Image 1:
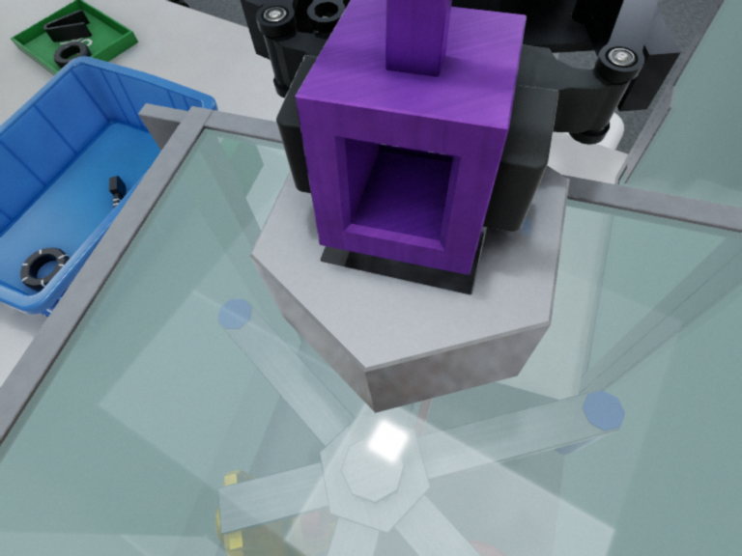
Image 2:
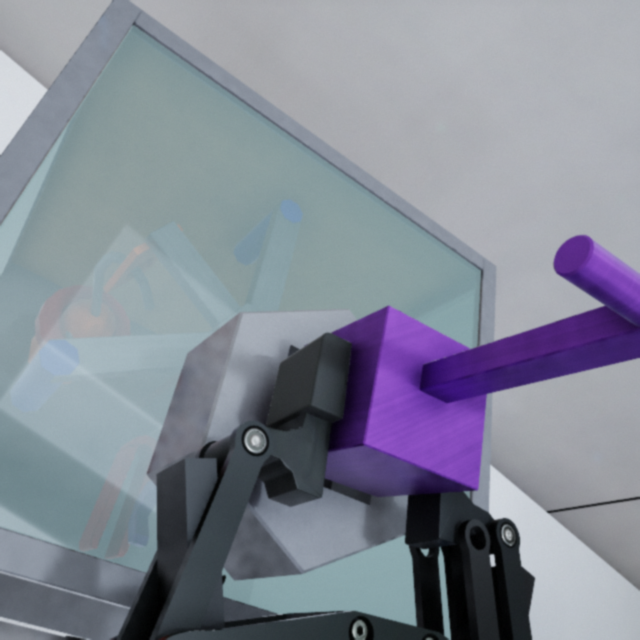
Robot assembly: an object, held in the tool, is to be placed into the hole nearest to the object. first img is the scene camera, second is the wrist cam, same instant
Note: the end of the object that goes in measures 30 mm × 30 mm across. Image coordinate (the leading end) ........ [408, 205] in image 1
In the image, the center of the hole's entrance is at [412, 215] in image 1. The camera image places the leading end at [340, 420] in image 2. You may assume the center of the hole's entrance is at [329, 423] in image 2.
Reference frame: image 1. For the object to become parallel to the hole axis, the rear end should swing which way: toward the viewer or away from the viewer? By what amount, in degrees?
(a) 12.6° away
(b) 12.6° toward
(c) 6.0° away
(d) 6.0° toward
d
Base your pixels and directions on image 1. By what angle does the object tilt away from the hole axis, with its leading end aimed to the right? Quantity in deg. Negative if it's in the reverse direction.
-2.8
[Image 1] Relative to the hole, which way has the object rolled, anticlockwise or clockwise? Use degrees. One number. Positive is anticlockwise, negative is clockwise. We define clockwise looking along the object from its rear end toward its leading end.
1.9
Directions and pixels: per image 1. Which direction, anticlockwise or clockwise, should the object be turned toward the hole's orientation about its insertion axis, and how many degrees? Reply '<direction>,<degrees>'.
clockwise,1.9
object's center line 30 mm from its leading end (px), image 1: [418, 75]
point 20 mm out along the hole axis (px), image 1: [413, 149]
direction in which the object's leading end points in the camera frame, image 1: [0.01, 0.57, 0.82]
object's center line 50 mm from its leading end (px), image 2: [493, 382]
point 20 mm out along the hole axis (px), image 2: [380, 403]
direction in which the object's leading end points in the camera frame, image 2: [-0.54, 0.28, 0.80]
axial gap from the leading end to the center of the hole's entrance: 3.6 mm
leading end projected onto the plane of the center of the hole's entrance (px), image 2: [332, 424]
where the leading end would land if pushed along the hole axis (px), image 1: [408, 215]
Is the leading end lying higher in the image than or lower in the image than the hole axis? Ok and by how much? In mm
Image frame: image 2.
lower, 0.3 mm
